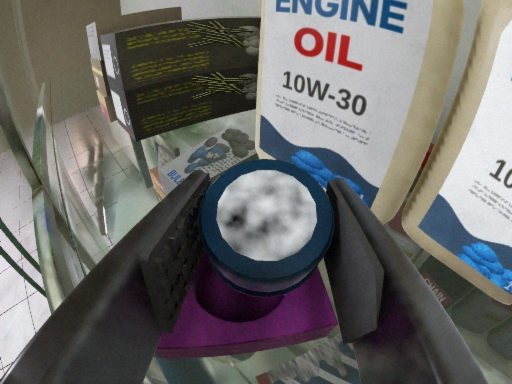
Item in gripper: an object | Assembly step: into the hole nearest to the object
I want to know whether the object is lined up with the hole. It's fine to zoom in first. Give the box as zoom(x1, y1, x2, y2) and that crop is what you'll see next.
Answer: zoom(130, 130, 360, 360)
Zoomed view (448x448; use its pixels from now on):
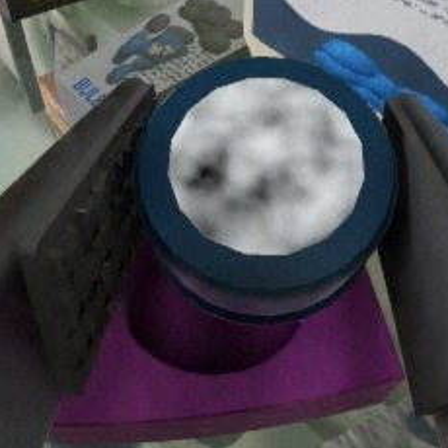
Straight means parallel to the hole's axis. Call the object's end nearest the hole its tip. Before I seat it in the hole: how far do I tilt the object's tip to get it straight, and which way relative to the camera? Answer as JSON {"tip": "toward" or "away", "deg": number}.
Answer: {"tip": "toward", "deg": 18.4}
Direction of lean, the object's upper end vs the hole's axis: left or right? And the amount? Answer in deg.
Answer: Left, 1.8°
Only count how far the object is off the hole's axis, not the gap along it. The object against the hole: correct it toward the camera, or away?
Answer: toward the camera
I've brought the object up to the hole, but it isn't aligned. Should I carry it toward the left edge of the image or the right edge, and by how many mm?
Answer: The left edge, 10.0 mm
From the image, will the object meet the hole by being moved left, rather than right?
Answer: Yes
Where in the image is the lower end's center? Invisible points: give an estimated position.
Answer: (262, 216)
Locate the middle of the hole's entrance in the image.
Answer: (212, 283)
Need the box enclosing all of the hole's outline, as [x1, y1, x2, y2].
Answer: [116, 207, 309, 375]
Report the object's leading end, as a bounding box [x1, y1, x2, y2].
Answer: [151, 119, 371, 327]
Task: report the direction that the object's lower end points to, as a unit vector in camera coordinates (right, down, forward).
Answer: [0.01, 0.50, 0.87]
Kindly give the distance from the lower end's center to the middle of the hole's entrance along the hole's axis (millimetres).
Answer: 24.5 mm
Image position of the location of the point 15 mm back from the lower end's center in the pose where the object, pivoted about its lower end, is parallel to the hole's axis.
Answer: (267, 161)
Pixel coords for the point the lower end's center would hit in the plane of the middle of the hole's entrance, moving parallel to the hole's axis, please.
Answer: (256, 279)
